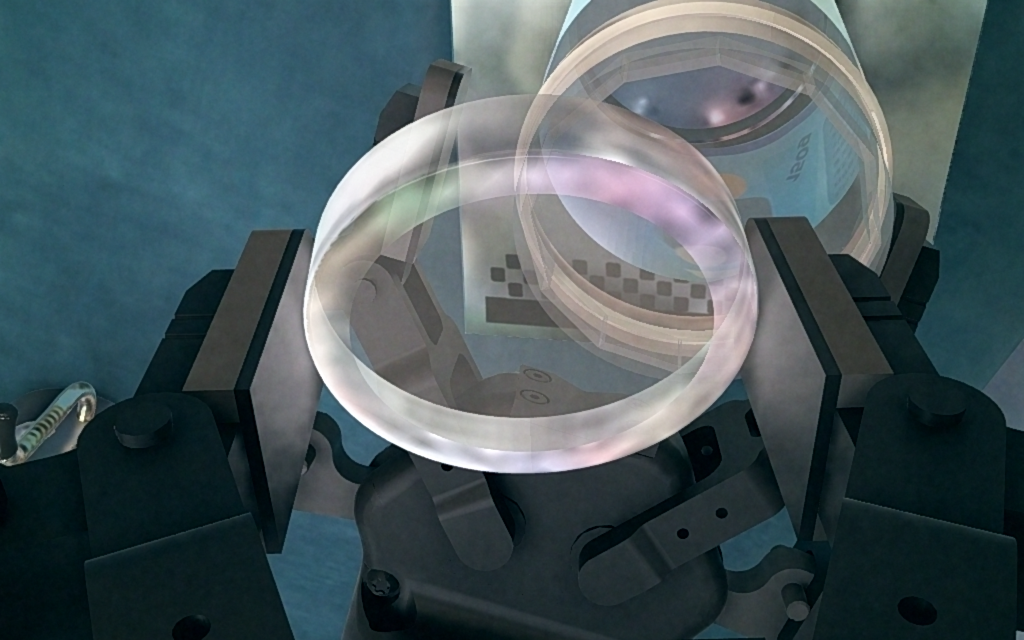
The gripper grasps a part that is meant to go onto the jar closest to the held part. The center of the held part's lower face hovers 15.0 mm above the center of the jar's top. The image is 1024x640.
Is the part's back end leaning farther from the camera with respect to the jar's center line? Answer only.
Yes
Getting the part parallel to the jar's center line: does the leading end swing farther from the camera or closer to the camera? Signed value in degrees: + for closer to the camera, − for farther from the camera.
-11
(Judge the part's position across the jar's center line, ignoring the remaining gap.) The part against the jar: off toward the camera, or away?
away
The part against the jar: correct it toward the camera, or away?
toward the camera
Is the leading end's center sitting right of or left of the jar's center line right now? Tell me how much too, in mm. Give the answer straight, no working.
Left, 21.2 mm
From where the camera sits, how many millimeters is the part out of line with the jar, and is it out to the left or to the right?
21.2 mm, to the left
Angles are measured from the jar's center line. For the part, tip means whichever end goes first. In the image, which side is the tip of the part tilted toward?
Left
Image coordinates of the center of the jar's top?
[696, 224]
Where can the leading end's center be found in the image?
[529, 278]
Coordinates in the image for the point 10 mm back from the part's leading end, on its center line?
[532, 333]
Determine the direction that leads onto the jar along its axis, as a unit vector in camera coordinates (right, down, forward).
[0.15, -0.54, 0.83]
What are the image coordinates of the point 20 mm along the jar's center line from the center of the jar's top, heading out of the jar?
[697, 300]
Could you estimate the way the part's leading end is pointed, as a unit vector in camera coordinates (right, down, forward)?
[-0.02, -0.70, 0.71]
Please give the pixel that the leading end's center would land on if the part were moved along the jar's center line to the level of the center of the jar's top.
[543, 225]
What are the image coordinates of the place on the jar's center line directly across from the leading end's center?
[697, 279]
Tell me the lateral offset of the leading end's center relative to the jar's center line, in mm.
21.4 mm
